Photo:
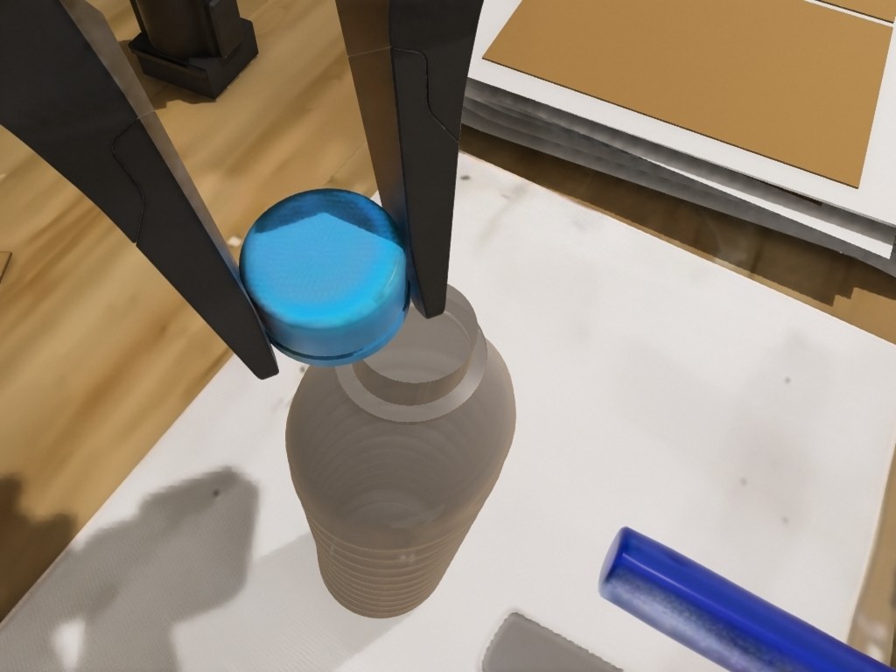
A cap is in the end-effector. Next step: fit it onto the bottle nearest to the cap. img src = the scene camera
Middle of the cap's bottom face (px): (332, 295)
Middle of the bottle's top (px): (415, 326)
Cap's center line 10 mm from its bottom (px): (325, 269)
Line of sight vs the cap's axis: 31 degrees
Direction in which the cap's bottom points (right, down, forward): [0.00, 0.44, 0.90]
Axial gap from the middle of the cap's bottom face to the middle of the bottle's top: 3.1 mm
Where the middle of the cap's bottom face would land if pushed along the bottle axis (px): (334, 303)
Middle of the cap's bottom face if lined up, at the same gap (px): (415, 318)
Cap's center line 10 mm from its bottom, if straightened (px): (328, 266)
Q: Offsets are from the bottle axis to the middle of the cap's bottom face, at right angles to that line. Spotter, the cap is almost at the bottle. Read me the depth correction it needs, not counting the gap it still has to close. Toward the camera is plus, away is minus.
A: +7.1 mm
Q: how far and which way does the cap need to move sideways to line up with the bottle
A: 16.4 mm right
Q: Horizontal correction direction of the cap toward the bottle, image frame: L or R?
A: R
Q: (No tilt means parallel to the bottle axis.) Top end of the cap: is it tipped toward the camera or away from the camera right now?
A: toward
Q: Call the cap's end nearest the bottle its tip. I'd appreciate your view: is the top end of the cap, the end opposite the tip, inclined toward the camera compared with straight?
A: Yes
